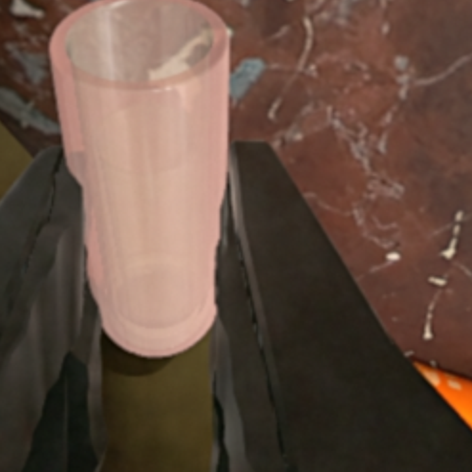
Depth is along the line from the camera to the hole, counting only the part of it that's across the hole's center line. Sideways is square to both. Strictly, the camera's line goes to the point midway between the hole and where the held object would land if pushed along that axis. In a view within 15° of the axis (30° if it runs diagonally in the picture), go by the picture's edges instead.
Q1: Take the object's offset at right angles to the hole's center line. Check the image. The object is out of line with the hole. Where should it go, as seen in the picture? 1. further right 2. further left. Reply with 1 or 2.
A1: 2
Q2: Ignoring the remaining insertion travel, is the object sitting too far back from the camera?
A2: No.
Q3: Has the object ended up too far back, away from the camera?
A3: No
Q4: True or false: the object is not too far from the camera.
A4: True
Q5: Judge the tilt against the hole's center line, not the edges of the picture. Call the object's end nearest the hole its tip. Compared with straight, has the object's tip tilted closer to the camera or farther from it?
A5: Farther from the camera.
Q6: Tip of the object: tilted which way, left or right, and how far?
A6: 22° to the right
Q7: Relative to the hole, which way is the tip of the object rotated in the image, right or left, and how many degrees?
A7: Right, 22 degrees
